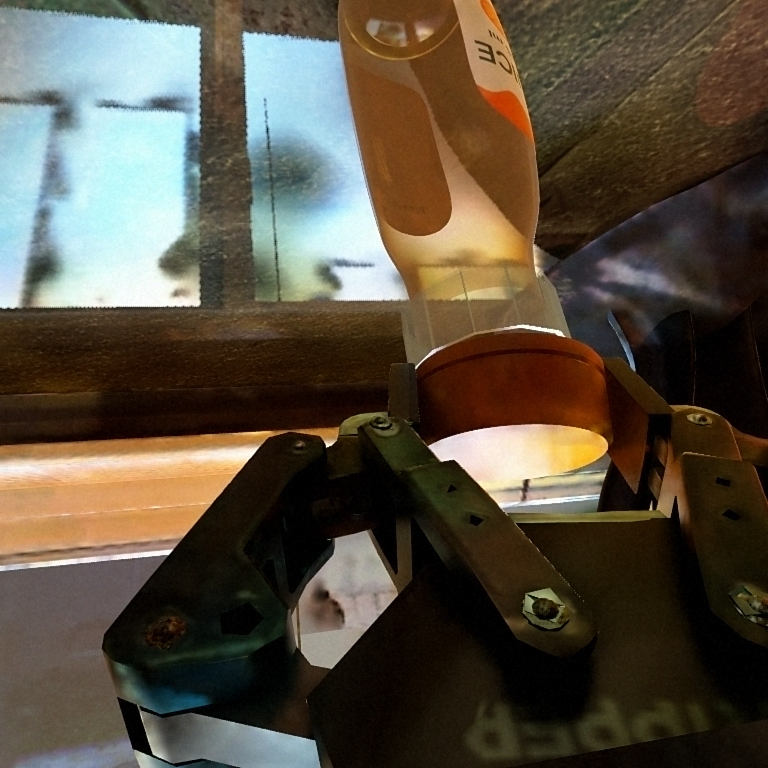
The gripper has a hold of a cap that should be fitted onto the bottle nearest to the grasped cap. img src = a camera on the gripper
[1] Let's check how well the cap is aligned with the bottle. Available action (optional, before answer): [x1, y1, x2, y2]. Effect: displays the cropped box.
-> [330, 220, 660, 550]
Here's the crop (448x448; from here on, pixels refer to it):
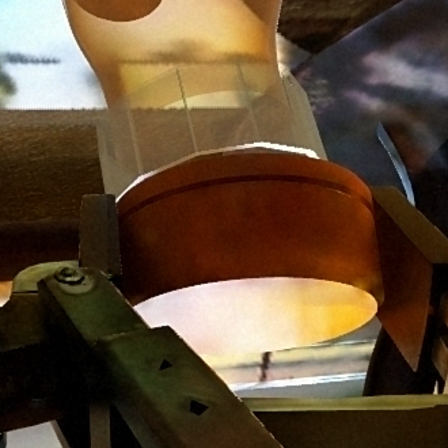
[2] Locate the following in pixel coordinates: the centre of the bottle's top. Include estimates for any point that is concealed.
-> (217, 203)
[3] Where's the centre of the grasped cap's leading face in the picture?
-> (235, 214)
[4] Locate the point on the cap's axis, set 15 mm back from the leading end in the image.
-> (242, 280)
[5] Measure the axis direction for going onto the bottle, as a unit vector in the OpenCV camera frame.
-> [-0.13, -0.89, 0.44]
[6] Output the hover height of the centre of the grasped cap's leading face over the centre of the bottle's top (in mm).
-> 3.8
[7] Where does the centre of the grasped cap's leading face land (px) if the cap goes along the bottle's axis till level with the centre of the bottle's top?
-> (231, 198)
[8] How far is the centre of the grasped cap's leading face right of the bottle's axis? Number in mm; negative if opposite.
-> 3.1
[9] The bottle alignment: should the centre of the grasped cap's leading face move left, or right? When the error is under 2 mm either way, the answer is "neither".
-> Left
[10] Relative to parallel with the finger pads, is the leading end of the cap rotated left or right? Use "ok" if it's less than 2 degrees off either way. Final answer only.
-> ok
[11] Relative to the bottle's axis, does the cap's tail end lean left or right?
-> Left
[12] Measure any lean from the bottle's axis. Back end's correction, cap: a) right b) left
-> a
